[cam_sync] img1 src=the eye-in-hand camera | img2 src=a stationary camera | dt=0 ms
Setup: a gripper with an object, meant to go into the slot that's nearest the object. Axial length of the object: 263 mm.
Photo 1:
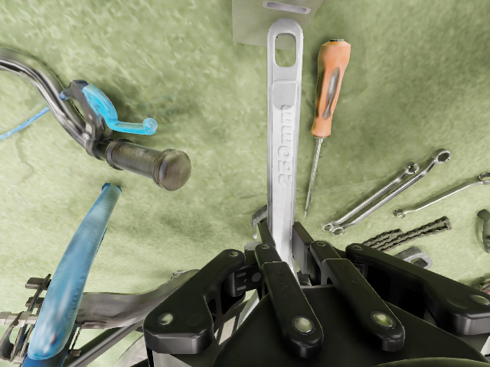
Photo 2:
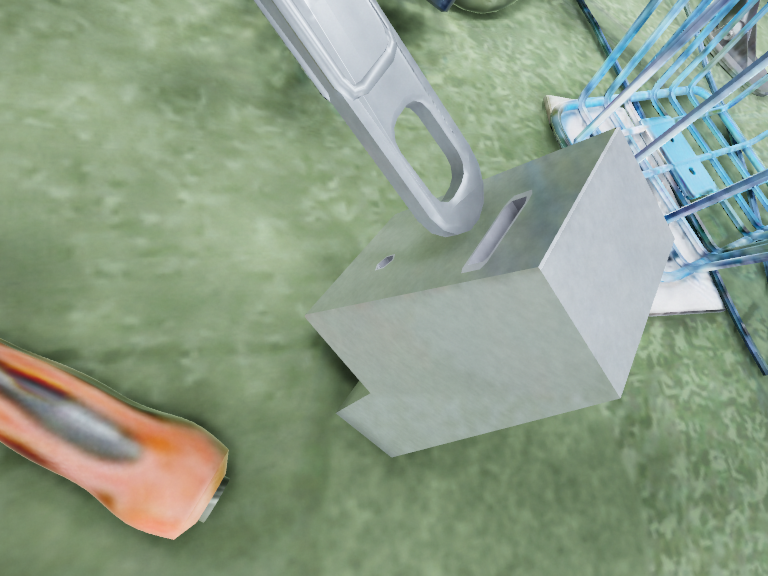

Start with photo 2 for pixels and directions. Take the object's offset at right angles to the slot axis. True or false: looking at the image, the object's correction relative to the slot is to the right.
True
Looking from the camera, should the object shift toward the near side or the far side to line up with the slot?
Near side
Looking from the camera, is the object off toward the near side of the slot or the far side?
Far side
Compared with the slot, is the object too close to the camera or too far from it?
Too far
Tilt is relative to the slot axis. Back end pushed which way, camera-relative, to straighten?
Away from the camera.
